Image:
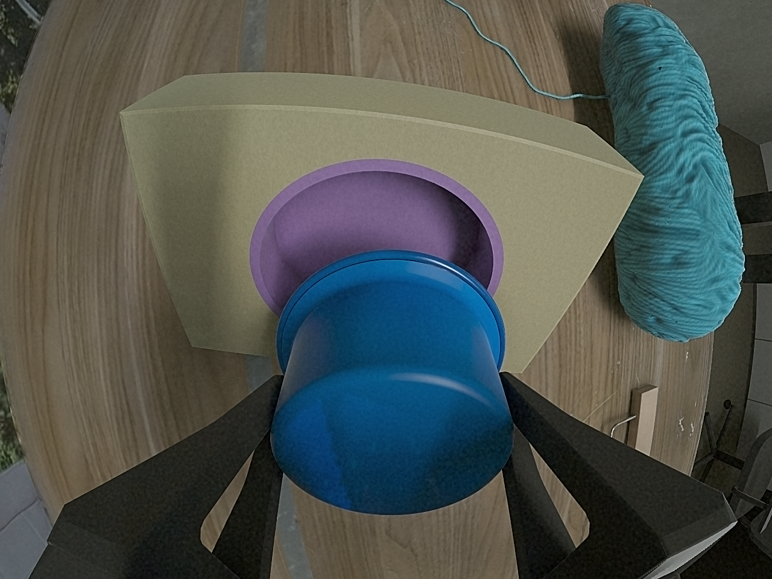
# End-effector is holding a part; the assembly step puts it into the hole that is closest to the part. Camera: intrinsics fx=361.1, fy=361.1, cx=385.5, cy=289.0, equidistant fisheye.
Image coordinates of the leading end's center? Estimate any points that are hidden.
(391, 356)
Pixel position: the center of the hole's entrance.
(376, 278)
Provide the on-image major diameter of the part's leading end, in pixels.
227
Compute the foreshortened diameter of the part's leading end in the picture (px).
182
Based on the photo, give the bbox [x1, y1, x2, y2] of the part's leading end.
[277, 248, 504, 430]
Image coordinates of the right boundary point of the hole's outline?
(490, 279)
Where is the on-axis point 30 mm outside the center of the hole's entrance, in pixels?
(374, 347)
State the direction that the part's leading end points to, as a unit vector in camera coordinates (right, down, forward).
[0.00, -0.46, 0.89]
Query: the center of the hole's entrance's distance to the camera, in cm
12.7 cm
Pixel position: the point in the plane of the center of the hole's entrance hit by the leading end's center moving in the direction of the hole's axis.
(390, 315)
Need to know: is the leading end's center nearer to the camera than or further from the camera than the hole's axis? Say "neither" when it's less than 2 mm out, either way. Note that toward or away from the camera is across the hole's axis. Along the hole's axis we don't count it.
further
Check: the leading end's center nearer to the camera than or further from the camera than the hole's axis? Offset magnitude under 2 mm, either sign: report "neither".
further
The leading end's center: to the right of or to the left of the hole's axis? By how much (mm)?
5.3 mm right
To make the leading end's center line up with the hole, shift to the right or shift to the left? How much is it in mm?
5.3 mm left
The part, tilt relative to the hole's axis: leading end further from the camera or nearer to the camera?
further
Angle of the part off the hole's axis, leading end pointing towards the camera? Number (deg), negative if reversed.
-17
